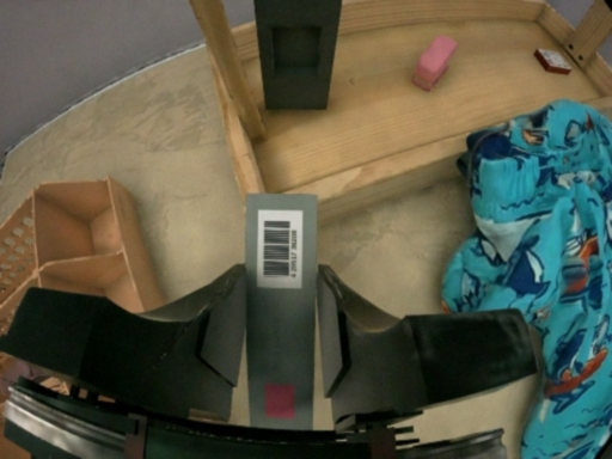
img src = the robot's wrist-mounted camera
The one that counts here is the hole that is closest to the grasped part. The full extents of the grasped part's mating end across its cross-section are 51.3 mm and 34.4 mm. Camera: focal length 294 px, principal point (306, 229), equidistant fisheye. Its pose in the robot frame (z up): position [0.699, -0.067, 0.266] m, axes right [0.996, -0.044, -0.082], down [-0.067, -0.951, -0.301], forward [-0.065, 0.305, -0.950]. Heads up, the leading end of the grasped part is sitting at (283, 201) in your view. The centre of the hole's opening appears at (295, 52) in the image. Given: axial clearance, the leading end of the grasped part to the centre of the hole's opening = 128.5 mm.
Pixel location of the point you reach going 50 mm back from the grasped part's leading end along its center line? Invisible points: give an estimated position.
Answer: (281, 291)
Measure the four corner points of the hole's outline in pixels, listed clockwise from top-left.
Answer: (269, 25), (322, 26), (317, 77), (273, 77)
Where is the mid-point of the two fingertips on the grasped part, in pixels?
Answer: (281, 256)
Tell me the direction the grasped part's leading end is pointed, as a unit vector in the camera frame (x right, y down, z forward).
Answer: [0.02, -1.00, 0.07]
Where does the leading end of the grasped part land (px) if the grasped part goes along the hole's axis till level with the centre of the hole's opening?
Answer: (289, 54)
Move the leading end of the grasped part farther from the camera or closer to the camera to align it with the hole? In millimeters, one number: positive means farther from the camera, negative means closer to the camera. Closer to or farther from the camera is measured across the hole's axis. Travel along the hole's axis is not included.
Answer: -1.7
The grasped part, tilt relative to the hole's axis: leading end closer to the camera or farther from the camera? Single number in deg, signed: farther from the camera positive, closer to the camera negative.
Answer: -14
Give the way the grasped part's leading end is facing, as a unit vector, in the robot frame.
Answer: [0.09, 0.97, 0.23]
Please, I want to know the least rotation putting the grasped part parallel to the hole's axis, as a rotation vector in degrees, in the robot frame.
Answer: [-13, 0, 3]
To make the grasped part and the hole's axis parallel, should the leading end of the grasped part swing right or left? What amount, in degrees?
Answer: Left, 1°
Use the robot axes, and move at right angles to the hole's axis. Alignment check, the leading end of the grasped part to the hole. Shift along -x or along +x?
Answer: +x
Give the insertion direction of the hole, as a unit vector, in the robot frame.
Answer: [0.04, 1.00, 0.00]
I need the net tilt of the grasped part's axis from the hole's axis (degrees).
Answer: 14°
